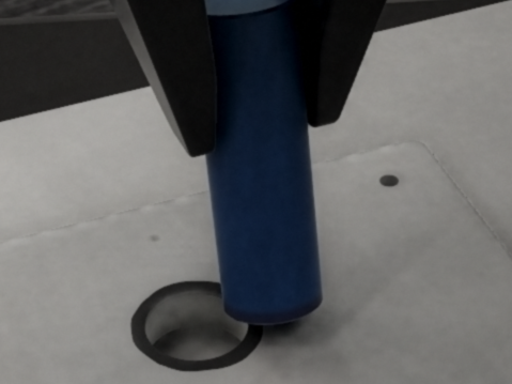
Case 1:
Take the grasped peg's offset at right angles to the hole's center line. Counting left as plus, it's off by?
-13 mm
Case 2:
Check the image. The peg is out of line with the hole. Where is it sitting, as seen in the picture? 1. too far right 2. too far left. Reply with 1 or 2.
1
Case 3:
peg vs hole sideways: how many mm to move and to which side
13 mm, left
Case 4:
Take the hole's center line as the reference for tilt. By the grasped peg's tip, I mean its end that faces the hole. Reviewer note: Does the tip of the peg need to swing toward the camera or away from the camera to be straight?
The tip needs to swing 17° away from the camera.
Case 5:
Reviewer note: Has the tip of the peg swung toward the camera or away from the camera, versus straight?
The tip has swung 17° toward the camera.
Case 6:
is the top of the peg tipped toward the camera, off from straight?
no
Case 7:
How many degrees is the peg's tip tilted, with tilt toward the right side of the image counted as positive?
5°
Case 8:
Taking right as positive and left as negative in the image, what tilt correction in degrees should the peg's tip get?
-5°
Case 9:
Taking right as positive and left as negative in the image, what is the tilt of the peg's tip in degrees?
5°
